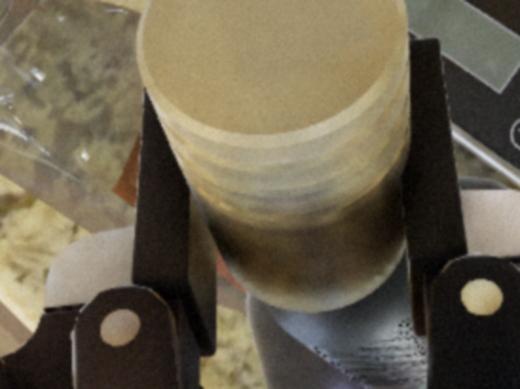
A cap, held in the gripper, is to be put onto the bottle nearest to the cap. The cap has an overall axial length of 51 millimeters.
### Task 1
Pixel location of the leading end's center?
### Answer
(312, 220)

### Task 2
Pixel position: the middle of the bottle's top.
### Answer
(339, 262)

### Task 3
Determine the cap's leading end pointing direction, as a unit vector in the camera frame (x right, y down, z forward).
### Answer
[0.10, 0.52, 0.85]

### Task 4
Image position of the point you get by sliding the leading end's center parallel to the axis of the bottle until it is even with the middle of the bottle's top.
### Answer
(337, 250)

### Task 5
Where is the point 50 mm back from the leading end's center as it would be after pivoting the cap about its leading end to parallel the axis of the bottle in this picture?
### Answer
(202, 88)

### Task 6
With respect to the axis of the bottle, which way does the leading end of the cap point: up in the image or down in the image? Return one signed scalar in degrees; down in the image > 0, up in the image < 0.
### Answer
8.0

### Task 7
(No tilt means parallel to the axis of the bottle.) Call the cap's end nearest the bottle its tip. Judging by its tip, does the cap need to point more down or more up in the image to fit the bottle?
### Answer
up

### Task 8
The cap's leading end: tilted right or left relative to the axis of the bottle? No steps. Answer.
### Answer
Left

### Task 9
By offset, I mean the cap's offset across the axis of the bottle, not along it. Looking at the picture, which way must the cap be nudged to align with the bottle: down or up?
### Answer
Down

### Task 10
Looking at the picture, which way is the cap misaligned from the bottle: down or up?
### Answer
Up

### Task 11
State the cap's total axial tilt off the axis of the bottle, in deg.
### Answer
11.8°
